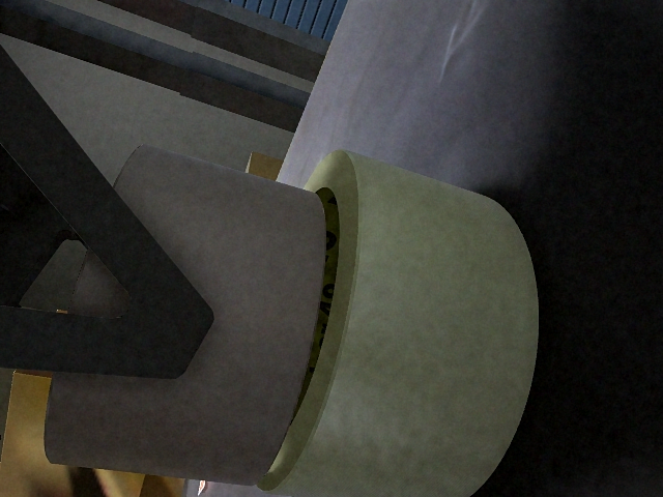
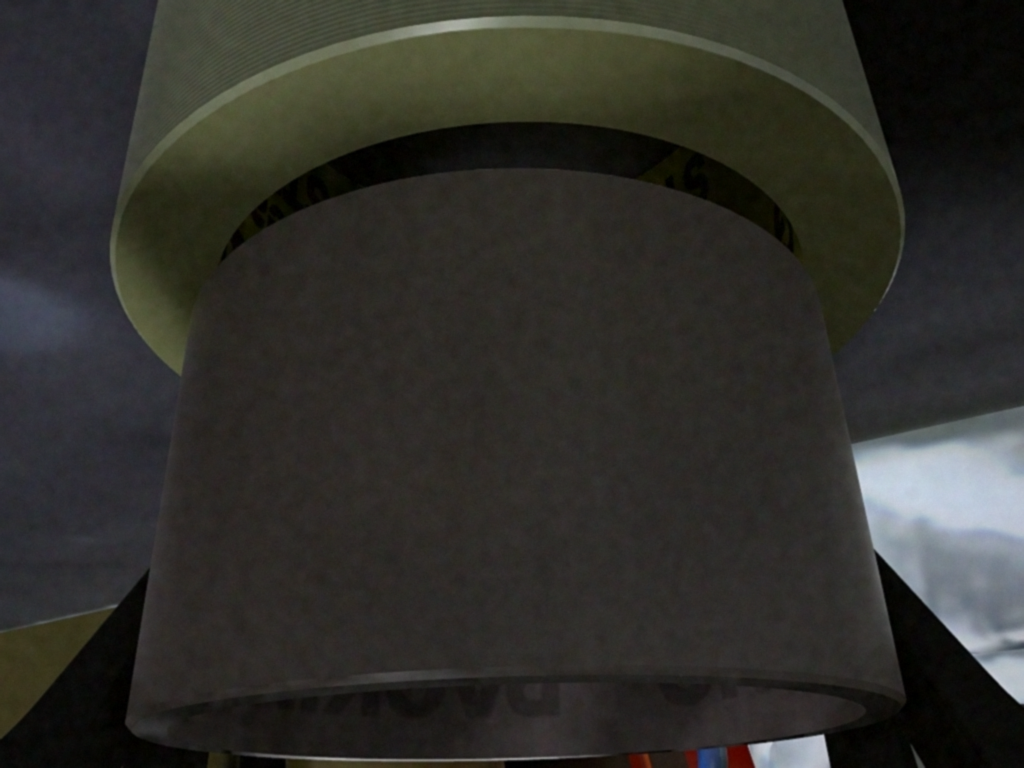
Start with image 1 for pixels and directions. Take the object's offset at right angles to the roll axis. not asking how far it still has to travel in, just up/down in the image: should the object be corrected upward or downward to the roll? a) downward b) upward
b
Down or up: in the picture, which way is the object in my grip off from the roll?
down
